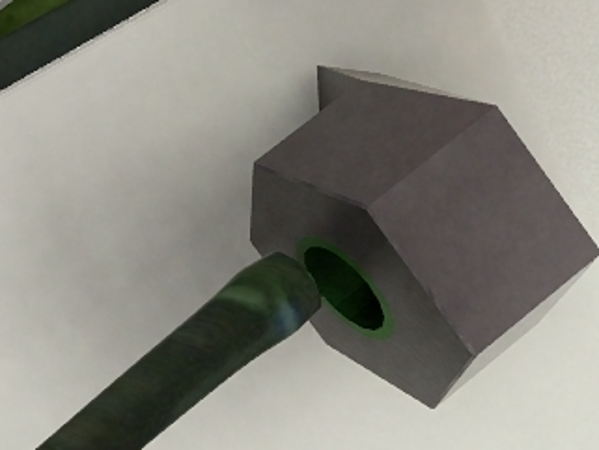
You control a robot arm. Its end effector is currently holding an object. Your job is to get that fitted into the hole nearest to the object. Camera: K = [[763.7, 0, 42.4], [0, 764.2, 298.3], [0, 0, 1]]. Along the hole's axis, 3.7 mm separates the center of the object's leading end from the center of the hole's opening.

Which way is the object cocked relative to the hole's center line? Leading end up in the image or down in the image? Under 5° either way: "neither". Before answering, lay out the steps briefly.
Leading end at x=300, y=274
50 mm back along its center line: x=116, y=423
If it were straight, that would be at x=114, y=420
The difference has a component of 3.0 px down in the image
At about 4.97 px/mm, that's 3.0 / 4.97 = 0.6 mm
Its back end leans asin(0.6 / 50) = 1° that way, so its leading end points up in the image
=> neither
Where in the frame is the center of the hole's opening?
x=342, y=288
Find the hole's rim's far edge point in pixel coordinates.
x=326, y=299
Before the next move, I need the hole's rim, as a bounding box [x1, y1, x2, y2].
[304, 246, 384, 330]
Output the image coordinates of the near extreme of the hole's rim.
x=361, y=275
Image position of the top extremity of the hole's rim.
x=306, y=248
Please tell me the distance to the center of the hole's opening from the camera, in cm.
16.9 cm
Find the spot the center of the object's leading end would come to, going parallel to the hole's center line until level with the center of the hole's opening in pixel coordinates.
x=314, y=263
